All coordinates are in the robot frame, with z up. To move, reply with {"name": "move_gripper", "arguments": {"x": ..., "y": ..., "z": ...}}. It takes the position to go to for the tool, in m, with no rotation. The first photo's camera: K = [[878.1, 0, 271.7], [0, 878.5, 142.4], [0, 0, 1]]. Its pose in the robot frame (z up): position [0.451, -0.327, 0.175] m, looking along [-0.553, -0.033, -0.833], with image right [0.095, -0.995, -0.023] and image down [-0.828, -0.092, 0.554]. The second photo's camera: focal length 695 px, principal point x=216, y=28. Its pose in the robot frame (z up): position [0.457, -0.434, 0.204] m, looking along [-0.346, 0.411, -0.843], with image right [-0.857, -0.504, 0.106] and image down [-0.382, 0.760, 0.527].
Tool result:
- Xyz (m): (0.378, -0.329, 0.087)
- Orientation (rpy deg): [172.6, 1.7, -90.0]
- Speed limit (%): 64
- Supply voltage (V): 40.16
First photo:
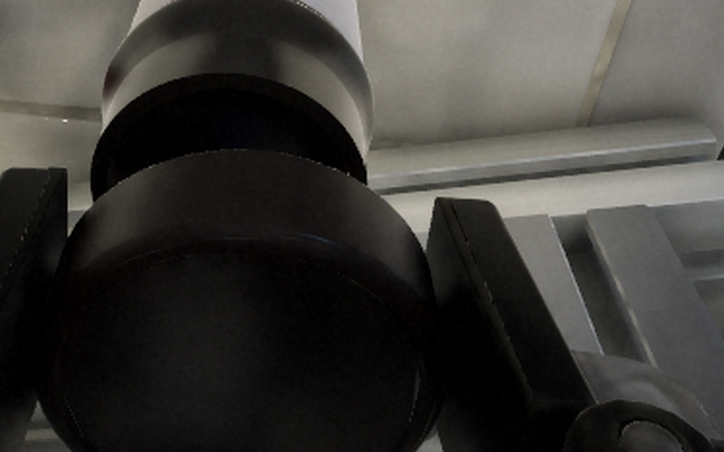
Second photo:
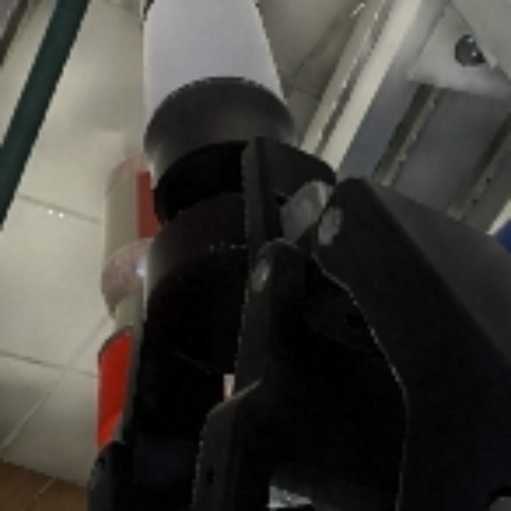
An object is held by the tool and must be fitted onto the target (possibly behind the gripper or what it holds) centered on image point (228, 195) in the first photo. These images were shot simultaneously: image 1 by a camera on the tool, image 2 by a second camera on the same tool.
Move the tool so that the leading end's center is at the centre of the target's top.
{"name": "move_gripper", "arguments": {"x": 0.376, "y": -0.326, "z": 0.063}}
